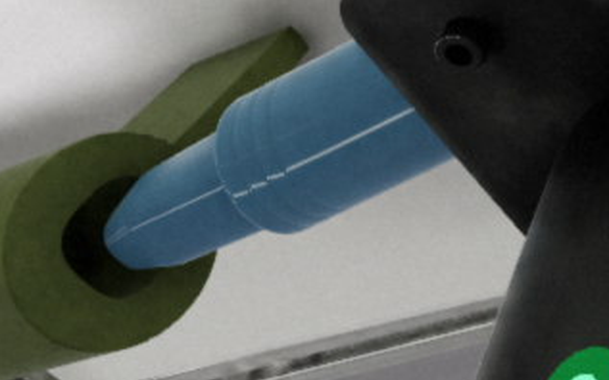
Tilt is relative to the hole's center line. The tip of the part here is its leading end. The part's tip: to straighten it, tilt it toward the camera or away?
Away, by 11°.
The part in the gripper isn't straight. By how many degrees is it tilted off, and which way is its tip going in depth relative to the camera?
11°, tip toward the camera
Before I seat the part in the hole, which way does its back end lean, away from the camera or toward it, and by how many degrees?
Away from the camera, by 11 degrees.
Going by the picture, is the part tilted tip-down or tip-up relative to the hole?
tip-down
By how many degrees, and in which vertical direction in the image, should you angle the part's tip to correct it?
8° up
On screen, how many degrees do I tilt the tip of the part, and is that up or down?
8°, up
